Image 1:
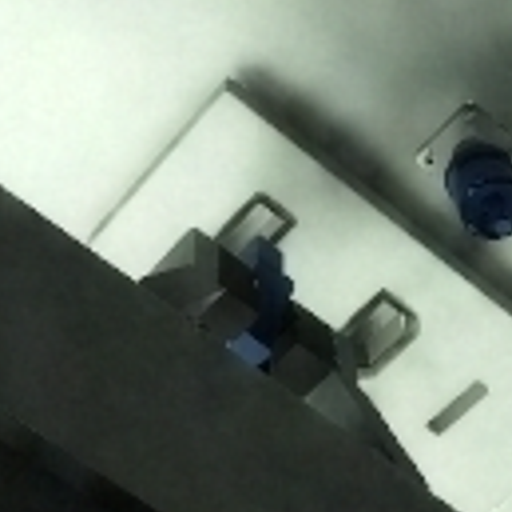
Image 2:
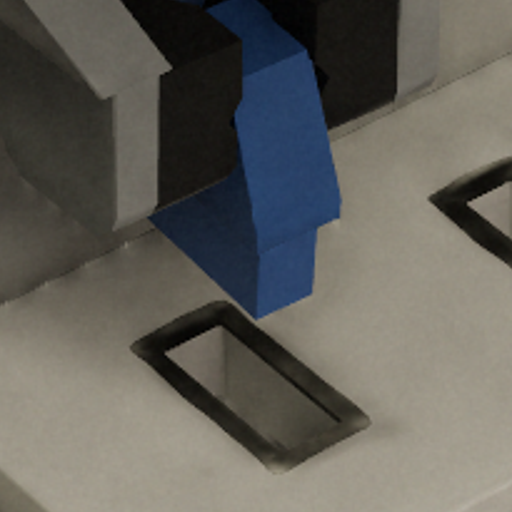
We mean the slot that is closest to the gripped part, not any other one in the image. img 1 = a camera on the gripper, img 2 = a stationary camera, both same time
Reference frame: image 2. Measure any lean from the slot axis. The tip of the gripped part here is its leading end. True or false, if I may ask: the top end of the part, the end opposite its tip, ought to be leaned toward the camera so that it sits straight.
False
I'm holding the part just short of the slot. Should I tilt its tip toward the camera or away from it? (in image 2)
Toward the camera.
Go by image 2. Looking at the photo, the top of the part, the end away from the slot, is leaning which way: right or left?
right
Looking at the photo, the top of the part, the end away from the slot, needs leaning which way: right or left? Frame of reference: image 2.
left
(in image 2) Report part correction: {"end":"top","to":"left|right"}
{"end":"top","to":"left"}
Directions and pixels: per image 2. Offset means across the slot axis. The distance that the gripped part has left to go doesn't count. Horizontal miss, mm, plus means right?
-2 mm
